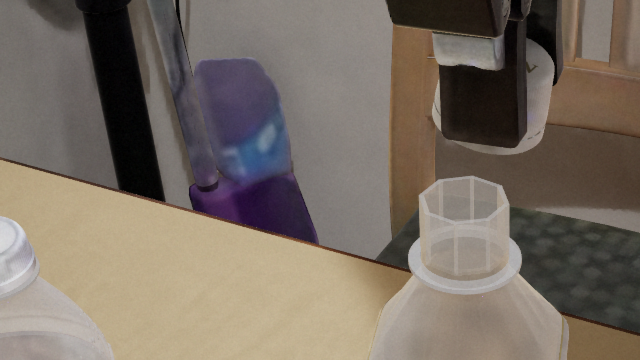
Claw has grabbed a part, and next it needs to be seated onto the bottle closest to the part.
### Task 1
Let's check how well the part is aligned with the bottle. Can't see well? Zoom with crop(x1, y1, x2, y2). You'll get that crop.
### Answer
crop(380, 60, 630, 310)
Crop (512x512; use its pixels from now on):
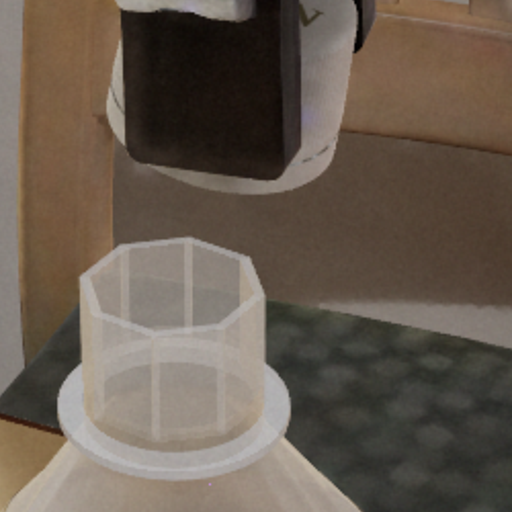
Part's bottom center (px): (220, 126)
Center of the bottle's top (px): (171, 286)
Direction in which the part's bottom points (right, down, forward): [-0.13, 0.81, 0.58]
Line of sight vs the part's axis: 58°
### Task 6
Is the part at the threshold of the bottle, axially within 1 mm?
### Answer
No
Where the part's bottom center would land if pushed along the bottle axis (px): (221, 292)
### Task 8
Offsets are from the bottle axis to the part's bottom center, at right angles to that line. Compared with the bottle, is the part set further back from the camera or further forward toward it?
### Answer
Further forward
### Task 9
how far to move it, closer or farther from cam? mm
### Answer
farther, 2 mm
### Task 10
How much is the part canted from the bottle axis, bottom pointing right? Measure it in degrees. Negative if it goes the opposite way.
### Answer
-11
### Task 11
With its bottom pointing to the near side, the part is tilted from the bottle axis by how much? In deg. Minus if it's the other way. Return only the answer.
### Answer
-3
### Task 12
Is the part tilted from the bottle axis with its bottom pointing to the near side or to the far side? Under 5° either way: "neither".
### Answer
neither
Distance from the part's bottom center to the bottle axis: 0.007 m
